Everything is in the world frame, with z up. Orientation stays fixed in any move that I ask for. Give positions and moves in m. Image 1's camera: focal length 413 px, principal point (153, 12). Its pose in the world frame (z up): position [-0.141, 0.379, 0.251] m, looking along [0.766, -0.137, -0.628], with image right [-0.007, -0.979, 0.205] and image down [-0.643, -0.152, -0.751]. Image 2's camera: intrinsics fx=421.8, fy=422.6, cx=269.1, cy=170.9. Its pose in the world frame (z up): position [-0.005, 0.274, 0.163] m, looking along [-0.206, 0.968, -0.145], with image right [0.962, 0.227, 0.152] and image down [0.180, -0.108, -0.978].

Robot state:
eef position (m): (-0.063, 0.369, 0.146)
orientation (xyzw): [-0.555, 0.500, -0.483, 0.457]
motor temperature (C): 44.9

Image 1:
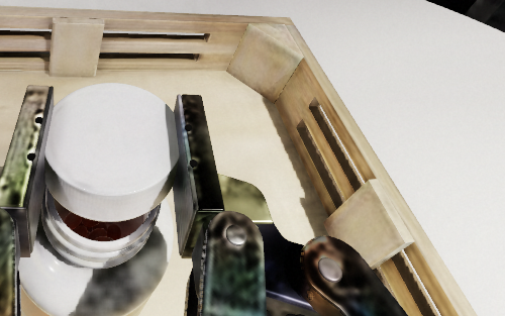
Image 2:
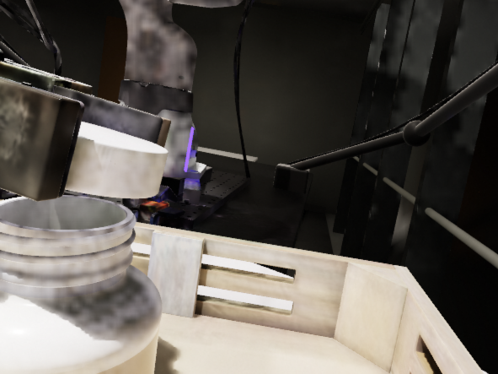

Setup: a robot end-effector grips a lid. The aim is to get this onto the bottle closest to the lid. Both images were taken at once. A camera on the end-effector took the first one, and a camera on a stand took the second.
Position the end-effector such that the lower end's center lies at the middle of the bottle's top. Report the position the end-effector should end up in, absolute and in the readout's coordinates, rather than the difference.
(-0.067, 0.369, 0.135)
